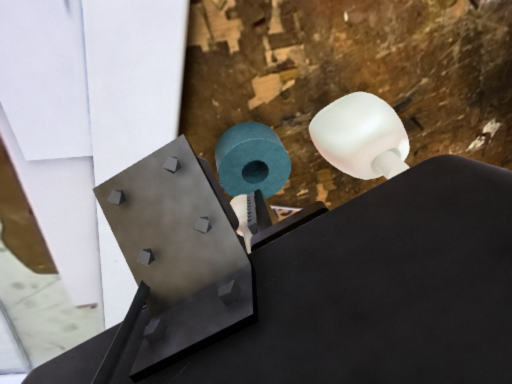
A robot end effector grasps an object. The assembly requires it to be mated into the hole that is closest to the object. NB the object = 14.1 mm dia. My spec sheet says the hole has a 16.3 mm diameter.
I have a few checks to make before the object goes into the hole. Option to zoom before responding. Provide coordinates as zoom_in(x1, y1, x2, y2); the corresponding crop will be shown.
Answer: zoom_in(160, 100, 300, 240)
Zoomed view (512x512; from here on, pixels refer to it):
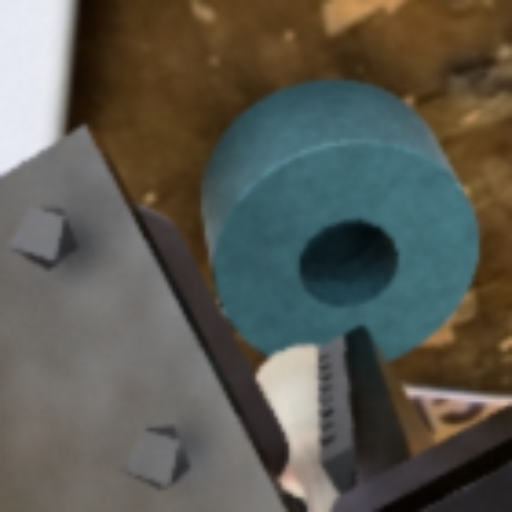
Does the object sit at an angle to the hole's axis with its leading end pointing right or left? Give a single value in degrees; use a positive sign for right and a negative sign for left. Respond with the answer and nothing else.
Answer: 0
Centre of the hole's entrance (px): [348, 264]
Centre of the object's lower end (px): [302, 386]
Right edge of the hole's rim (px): [397, 250]
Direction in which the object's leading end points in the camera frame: [-0.17, -0.56, 0.81]
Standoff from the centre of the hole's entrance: 28.9 mm
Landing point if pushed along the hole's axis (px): [275, 278]
